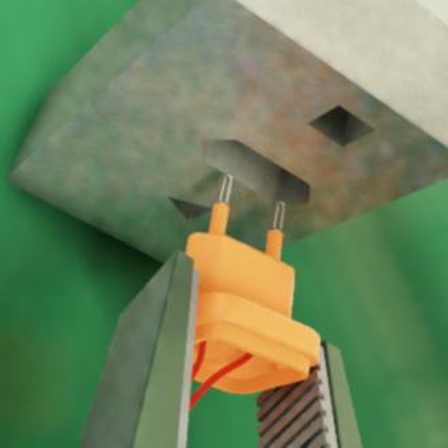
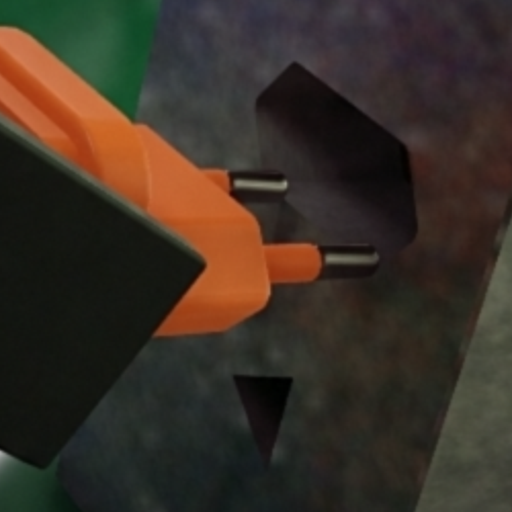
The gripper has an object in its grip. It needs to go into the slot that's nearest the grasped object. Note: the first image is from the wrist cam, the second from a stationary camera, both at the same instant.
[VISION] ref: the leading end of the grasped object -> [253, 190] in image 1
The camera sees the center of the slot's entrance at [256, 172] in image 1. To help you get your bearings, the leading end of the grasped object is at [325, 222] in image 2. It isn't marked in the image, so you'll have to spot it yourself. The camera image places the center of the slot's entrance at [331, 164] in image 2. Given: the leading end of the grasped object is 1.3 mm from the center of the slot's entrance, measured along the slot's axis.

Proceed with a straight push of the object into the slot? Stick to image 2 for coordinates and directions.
No. Tilt the object's back end 5° away from the camera, pivoting on its leading end. Shift the object 0.7 cm up in the image. Then slide it straight in.
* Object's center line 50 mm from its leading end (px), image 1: [224, 386]
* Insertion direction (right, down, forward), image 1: [0.22, -0.74, 0.64]
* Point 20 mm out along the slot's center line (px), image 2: [178, 164]
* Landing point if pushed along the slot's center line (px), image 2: [334, 221]
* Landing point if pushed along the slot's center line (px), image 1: [254, 185]
